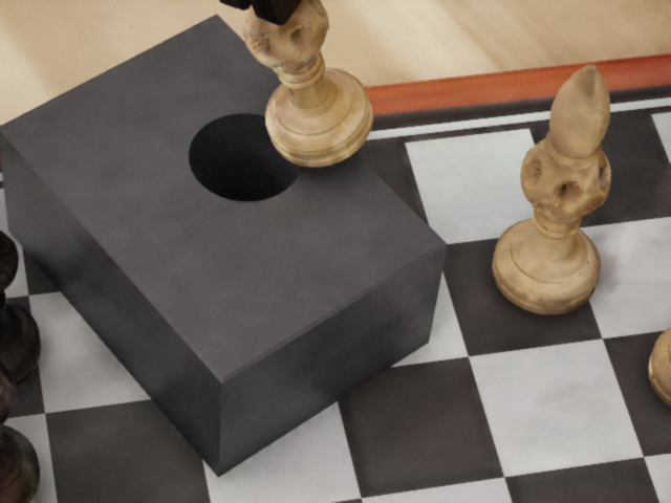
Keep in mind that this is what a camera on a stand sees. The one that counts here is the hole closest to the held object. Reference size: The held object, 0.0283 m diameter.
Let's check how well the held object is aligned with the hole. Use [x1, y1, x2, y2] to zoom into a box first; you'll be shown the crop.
[100, 0, 500, 400]
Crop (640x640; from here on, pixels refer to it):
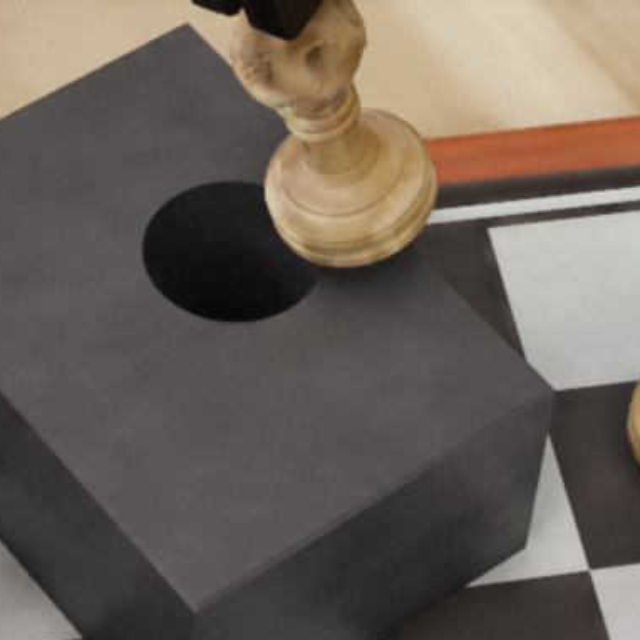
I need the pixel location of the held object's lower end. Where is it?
[355, 199]
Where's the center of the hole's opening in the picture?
[233, 250]
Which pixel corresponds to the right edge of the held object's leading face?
[438, 192]
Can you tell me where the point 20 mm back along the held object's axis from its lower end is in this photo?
[329, 130]
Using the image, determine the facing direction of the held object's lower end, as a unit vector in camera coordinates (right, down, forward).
[0.20, 0.50, 0.84]
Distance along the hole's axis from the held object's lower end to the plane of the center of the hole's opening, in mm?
8.9 mm
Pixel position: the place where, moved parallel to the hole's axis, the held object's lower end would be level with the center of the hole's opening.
[352, 233]
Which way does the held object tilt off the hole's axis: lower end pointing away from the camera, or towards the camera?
Away
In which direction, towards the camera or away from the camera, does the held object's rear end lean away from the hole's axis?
Towards
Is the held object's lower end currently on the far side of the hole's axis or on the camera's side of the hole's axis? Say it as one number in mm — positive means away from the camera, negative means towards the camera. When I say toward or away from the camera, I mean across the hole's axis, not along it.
5.8
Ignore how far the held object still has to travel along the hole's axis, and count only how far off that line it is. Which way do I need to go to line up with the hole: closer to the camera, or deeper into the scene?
Closer to the camera.
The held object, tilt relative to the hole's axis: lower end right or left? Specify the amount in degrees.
15.2 deg right
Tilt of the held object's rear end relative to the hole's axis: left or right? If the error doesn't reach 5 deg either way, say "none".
Left
